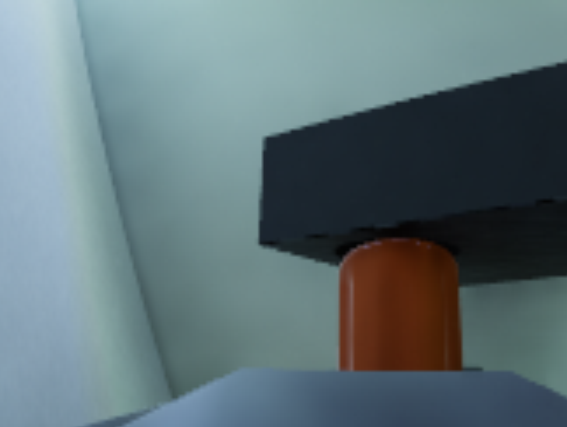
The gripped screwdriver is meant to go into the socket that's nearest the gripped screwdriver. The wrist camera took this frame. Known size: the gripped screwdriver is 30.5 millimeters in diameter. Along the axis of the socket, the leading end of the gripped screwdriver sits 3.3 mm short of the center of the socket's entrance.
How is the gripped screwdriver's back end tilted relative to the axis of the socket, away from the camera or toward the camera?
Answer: toward
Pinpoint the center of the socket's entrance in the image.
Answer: [397, 252]
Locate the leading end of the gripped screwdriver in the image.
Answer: [398, 256]
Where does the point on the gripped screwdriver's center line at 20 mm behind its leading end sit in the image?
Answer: [399, 330]
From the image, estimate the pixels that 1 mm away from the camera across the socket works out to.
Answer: 0.7
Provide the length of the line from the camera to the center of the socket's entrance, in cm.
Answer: 19.4 cm
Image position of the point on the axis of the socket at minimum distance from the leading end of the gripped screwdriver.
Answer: [397, 264]
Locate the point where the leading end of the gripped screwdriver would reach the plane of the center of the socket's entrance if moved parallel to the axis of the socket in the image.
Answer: [398, 243]
